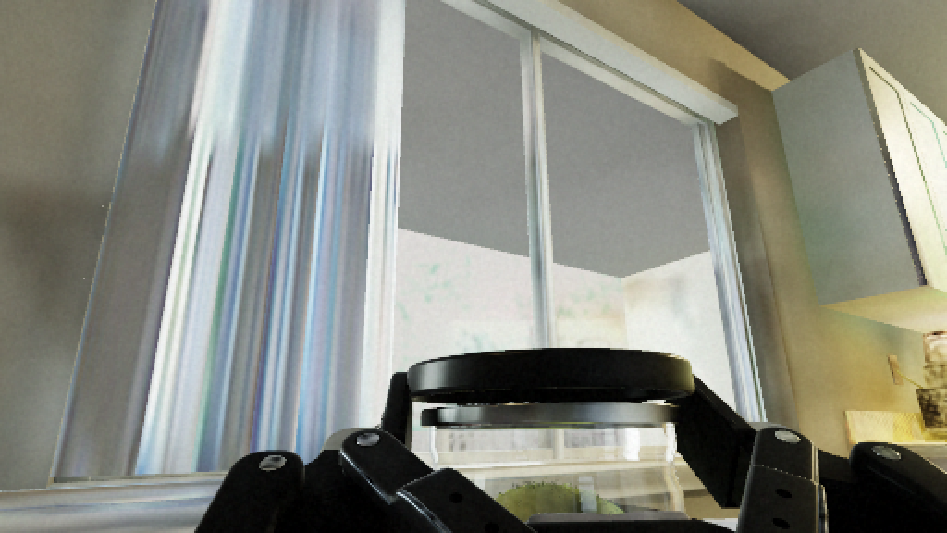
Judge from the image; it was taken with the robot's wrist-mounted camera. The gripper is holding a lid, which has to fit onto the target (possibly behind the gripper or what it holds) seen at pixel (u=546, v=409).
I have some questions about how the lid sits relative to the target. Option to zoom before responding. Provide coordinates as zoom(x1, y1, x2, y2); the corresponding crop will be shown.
zoom(290, 13, 810, 533)
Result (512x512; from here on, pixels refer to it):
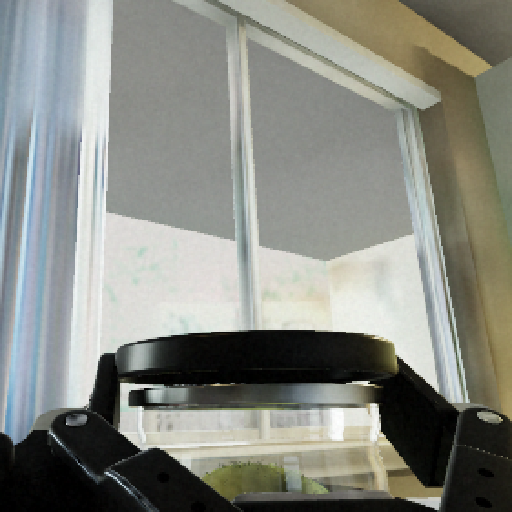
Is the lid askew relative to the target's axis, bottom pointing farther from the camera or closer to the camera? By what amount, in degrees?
0°
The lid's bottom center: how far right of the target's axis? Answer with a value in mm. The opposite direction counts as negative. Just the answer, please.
-0.1
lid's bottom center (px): [251, 380]
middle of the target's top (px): [252, 390]
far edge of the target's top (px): [252, 394]
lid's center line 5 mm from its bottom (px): [250, 363]
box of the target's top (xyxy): [127, 382, 384, 394]
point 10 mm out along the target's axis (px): [250, 357]
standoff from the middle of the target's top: 2.6 mm
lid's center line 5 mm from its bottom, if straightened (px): [250, 363]
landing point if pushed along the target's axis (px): [252, 389]
